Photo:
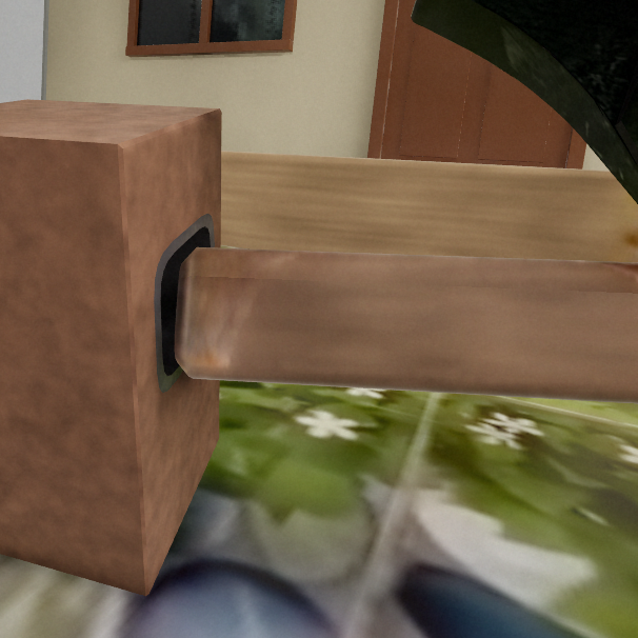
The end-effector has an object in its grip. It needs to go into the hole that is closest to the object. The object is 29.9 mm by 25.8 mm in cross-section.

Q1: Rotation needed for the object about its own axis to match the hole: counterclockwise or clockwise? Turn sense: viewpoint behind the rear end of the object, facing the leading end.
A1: Counterclockwise

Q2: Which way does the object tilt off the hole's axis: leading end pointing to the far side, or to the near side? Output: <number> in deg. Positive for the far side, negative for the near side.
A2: -4

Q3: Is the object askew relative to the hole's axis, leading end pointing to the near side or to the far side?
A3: Near side

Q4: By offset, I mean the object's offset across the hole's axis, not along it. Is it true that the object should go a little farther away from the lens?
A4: Yes

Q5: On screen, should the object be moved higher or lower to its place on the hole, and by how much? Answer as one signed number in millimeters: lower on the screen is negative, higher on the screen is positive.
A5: +3 mm

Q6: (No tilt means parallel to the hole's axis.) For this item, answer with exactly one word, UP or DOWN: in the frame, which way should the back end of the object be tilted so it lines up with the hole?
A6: DOWN

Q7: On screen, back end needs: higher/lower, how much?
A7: Lower, 6°

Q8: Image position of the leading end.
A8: (191, 314)

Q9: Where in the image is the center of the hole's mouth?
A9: (188, 297)

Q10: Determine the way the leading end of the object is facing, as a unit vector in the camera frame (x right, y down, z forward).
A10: [-0.99, -0.02, 0.17]

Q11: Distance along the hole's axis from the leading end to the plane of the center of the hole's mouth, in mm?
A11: 2 mm

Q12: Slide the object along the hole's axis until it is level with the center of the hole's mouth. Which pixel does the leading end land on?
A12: (183, 312)

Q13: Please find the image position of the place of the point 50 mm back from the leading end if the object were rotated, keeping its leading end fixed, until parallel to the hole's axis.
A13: (440, 350)
